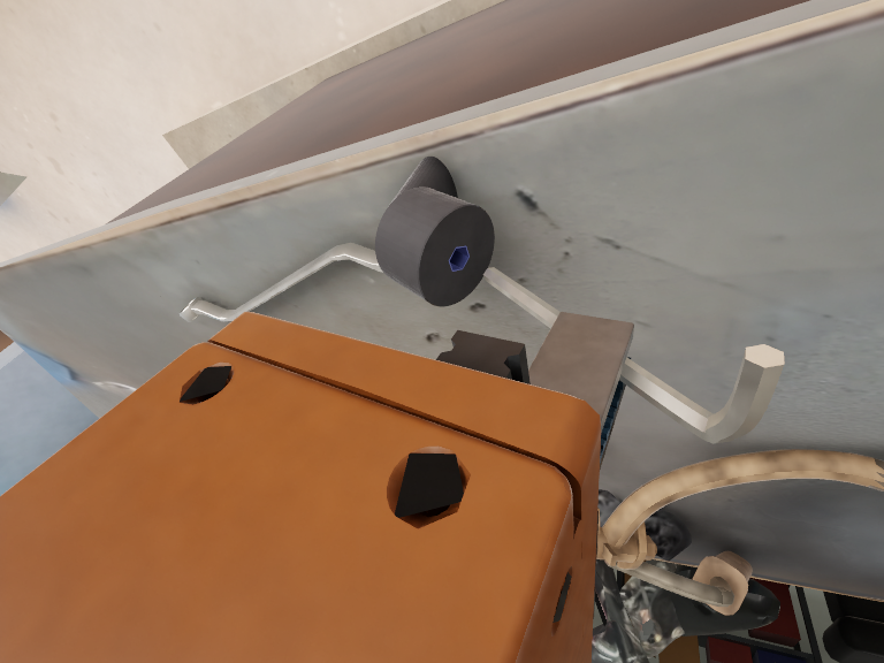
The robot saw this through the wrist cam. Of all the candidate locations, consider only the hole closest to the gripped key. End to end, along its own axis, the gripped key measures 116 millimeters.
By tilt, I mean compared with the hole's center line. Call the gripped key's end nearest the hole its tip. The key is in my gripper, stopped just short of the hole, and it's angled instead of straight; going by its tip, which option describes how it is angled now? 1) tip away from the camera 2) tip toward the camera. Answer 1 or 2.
1
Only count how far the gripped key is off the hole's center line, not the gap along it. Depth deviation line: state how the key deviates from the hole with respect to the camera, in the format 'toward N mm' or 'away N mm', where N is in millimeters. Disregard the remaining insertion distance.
away 8.5 mm
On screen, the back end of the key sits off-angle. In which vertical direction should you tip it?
Up
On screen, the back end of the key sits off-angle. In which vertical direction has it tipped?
Down
